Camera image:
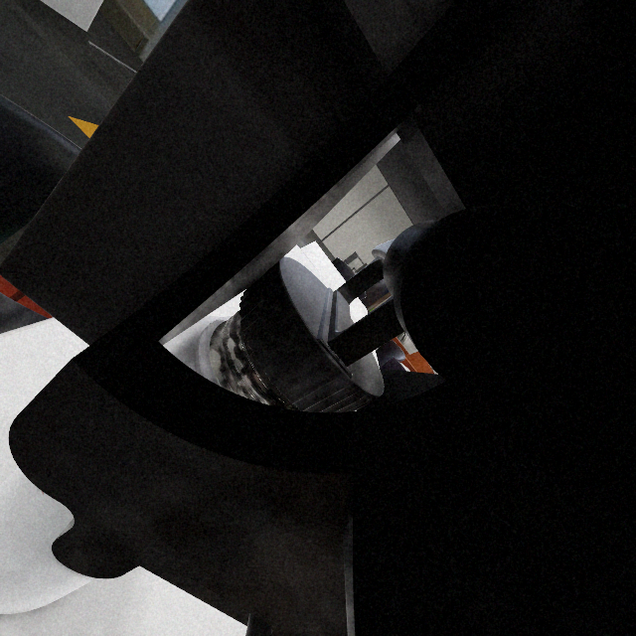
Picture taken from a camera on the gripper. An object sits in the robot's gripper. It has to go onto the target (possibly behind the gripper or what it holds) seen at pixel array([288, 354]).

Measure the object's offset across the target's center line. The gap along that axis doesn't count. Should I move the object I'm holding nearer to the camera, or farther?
I should move it farther.
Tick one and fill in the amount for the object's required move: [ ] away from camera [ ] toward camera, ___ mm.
Away from camera, 2.6 mm
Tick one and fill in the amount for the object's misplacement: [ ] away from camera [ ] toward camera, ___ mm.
Toward camera, 2.6 mm
